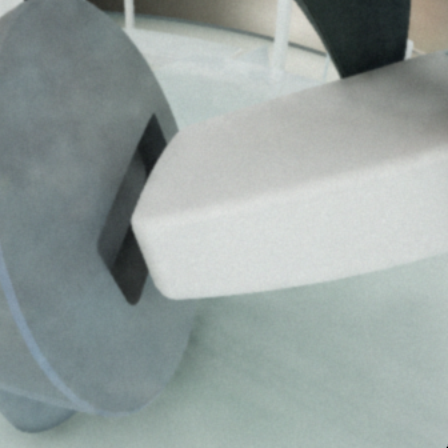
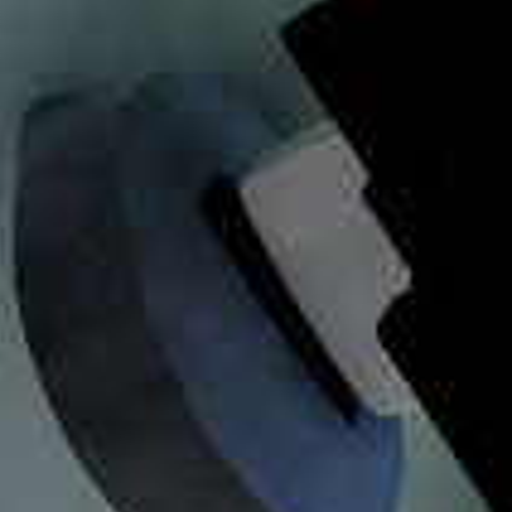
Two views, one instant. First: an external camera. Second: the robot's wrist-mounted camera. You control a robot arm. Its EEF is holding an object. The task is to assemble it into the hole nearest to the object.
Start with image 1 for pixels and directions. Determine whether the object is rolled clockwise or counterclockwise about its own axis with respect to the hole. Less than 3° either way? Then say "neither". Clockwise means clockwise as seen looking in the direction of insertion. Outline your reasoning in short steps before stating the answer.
Across its leading end, its midline runs from [153, 161] to [176, 228]
Matched to the hole, that would run from [152, 164] to [177, 225]
So it's rolled about 9° clockwise
Answer: Clockwise
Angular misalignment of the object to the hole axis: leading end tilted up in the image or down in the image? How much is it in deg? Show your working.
Leading end at [166, 196]
50 mm back along its center line: [370, 147]
If it were straight, that would be at [371, 153]
The difference has a component of 6.0 px up in the image
At about 4.89 px/mm, that's 6.0 / 4.89 = 1.2 mm
Its back end leans asin(1.2 / 50) = 1° that way, so its leading end points down in the image
Answer: 1° down
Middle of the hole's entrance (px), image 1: [148, 192]
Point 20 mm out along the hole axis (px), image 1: [228, 175]
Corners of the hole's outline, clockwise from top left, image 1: [152, 109], [175, 166], [133, 316], [92, 242]
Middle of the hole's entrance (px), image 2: [286, 299]
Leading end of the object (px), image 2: [308, 291]
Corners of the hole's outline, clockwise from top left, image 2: [217, 161], [360, 372], [353, 433], [195, 210]
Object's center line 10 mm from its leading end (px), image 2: [351, 272]
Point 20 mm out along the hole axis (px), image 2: [374, 260]
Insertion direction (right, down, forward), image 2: [-0.85, 0.41, 0.34]
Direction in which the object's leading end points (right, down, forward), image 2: [-0.84, 0.41, 0.36]
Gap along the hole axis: 4.3 mm
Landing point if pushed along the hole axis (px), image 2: [290, 300]
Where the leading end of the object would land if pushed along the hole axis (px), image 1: [149, 199]
